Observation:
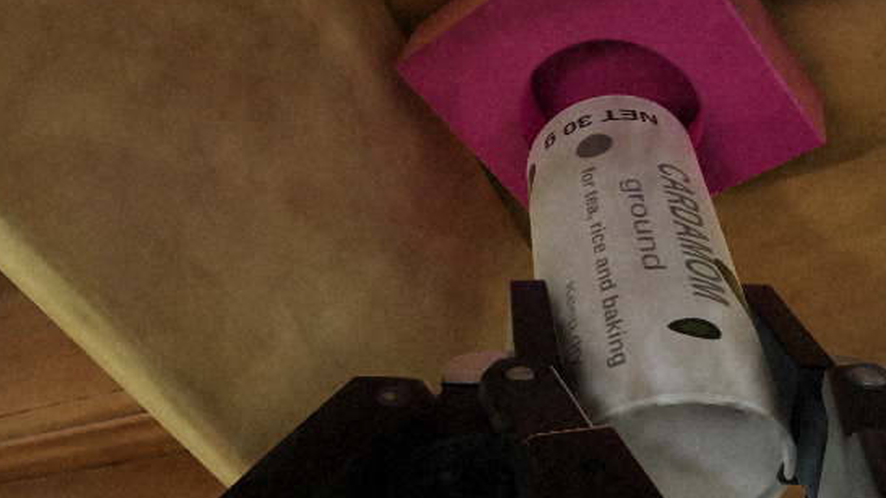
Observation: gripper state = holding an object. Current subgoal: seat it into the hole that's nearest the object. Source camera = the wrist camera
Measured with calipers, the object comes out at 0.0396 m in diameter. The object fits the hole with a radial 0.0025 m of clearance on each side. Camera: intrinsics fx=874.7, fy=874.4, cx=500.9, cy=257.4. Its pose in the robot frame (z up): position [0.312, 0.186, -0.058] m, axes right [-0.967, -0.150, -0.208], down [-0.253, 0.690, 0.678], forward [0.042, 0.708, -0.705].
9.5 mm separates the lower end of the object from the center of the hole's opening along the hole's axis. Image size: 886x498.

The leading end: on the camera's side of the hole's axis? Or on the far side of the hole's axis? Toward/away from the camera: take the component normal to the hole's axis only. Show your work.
Leading end at (608, 165), hole at (608, 121)
Gap along the axis ≈ 9.5 mm
Pushed straight in, it lands at (613, 142)
Its miss has a component of 18.9 px away from the camera
Scale that way ≈ 3.37 px/mm
Offset = 18.9 / 3.37 = 5.6 mm
So: Far side

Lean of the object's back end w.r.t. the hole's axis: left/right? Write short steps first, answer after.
Leading end at (608, 165)
50 mm back along its center line: (638, 309)
If it were straight, that would be at (578, 316)
The difference has a component of 57.2 px right
At about 5.1 px/mm, that's 57.2 / 5.1 = 11.2 mm
Its back end leans asin(11.2 / 50) = 13° that way, so its leading end points left
So: Right

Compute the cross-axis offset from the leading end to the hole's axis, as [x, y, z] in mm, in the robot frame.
[2.6, -5.4, 0.0]

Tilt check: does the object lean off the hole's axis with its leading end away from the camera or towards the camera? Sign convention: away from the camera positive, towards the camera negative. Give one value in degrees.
5

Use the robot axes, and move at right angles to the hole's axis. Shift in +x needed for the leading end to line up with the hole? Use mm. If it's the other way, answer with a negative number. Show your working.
Move right ≈ -2.2 mm, along [-1.00, -0.07, 0.00]
Move away from the camera ≈ -5.6 mm, along [-0.07, 1.00, 0.00]
x: -2.2 × -1.0 + -5.6 × -0.07 = 2.6 mm
So: 2.6

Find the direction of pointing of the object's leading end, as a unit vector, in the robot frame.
[0.22, 0.10, -0.97]
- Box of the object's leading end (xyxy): [527, 92, 691, 229]
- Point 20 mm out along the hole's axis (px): (597, 171)
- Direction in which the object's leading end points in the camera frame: [-0.02, -0.65, 0.76]
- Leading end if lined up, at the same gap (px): (603, 144)
